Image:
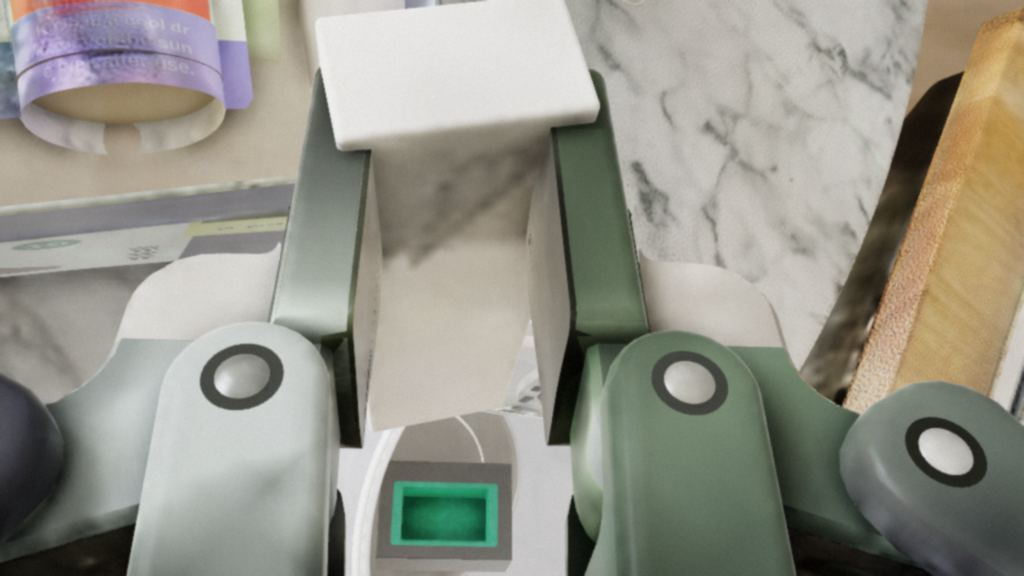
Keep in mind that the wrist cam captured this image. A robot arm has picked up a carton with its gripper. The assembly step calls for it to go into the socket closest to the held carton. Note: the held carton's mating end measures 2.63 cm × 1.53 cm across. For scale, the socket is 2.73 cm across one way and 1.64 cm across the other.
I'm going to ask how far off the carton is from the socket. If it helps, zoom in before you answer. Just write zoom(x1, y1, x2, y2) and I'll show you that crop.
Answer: zoom(160, 46, 690, 576)
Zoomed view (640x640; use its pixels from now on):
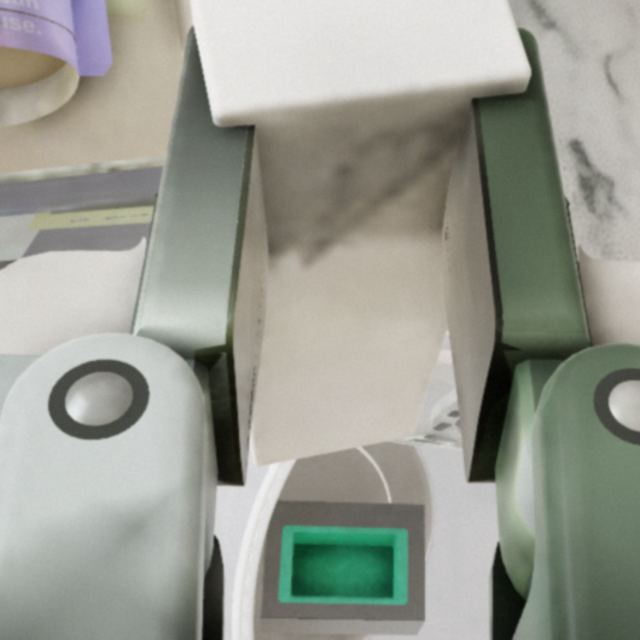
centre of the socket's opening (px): (344, 564)
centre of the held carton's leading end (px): (326, 408)
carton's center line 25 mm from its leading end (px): (330, 349)
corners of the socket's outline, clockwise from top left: (292, 531), (397, 534), (397, 598), (289, 596)
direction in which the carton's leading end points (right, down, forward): [-0.11, 0.44, 0.89]
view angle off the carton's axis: 19.6 deg
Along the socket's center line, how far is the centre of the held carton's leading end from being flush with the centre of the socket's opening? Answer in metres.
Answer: Hard to tell from nearly end-on: roughly 0.1010 to 0.1300 m. A side view would settle it.
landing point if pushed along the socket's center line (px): (315, 565)
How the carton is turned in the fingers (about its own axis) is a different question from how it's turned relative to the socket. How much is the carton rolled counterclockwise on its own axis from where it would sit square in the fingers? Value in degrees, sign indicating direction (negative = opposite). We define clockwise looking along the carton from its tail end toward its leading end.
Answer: 12.6
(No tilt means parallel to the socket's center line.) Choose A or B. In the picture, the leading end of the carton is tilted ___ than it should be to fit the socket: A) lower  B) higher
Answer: B
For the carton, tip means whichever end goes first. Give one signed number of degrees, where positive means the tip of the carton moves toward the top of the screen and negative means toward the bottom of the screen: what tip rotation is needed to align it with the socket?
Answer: -1.7
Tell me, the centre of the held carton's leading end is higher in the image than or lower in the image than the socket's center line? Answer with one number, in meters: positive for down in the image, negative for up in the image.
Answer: 0.0003
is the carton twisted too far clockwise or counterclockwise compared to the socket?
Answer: counterclockwise
